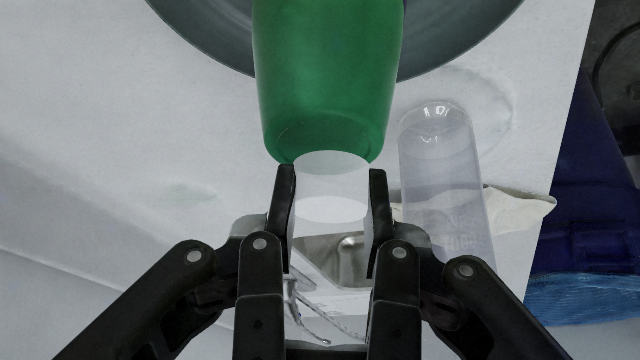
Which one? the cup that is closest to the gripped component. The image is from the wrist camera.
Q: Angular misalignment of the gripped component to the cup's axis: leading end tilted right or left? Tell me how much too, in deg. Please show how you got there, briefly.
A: Leading end at (331, 167)
10 mm back along its center line: (330, 192)
If it were straight, that would be at (330, 191)
The difference has a component of 0.6 px left
At about 2.67 px/mm, that's 0.6 / 2.67 = 0.2 mm
Its tail end leans asin(0.2 / 10) = 1° that way, so its leading end points right
Final answer: Right, 1°
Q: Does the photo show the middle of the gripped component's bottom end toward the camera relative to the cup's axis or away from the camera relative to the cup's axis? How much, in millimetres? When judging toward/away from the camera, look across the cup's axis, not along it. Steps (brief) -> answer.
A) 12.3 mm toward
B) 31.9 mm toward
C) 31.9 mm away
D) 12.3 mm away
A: Leading end at (331, 167), cup at (323, 146)
Gap along the axis ≈ 17.5 mm
Pushed straight on, it lands at (332, 130)
Its miss has a component of 16.5 px toward the camera
Scale that way ≈ 1.34 px/mm
Offset = 16.5 / 1.34 = 12.3 mm
Final answer: A
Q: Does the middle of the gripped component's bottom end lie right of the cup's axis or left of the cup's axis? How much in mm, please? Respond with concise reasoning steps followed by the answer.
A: Leading end at (331, 167), cup at (323, 146)
Gap along the axis ≈ 17.5 mm
Pushed straight on, it lands at (332, 130)
Its miss has a component of 8.2 px right
Scale that way ≈ 2.4 px/mm
Offset = 8.2 / 2.4 = 3.4 mm
Final answer: Right, 3.4 mm
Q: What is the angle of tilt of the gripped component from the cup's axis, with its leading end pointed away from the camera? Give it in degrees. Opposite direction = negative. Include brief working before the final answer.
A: If it were straight, the gripped component would be seen about 60° from end-on
It's seen about 65° from end-on
Its tail end leans 65 - 60 = 5° away from the camera, so its leading end points toward the camera
Final answer: -5
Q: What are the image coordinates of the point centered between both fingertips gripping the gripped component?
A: (330, 183)
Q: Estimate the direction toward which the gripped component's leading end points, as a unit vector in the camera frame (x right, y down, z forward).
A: [0.05, -0.92, 0.39]
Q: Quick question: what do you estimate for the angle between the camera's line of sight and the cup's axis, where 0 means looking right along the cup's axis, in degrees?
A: 57°
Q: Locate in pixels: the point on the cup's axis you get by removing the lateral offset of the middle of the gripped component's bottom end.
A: (322, 182)
